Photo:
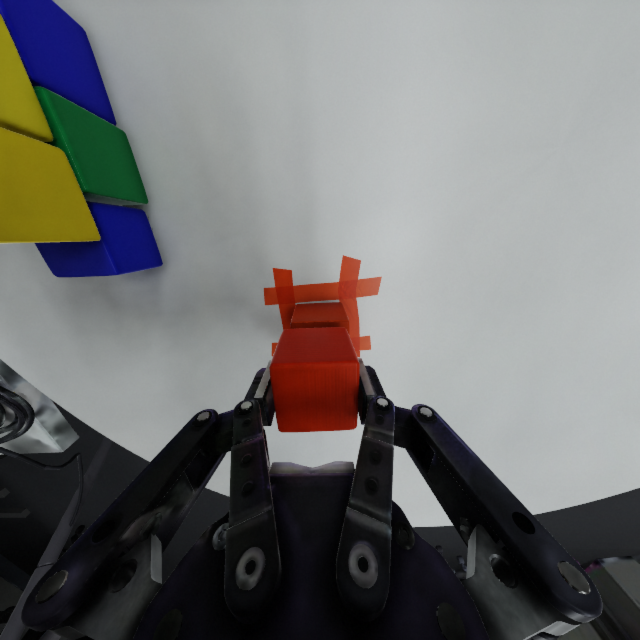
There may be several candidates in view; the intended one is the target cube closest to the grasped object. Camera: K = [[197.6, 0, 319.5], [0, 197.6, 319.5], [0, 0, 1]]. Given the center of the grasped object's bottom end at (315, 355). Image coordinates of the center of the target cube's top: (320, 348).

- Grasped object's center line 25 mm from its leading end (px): (315, 374)
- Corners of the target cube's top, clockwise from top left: (289, 322), (350, 320), (349, 370), (295, 372)
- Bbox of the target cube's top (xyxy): [289, 320, 350, 372]
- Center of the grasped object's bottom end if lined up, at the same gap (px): (321, 354)
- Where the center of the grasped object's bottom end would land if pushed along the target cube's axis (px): (316, 349)
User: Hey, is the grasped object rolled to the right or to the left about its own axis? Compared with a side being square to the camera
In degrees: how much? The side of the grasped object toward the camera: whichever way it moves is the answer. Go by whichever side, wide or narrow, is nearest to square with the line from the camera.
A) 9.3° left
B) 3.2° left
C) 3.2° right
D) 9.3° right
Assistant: B
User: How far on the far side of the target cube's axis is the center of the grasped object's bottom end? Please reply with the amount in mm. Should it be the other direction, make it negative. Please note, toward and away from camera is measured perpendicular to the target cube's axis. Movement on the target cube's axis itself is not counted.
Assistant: +1.2
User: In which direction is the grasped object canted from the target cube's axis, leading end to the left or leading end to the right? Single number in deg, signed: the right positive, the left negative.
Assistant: -0.1
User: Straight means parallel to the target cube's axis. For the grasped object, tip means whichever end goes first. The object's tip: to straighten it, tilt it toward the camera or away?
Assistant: Toward, by 3.0°.
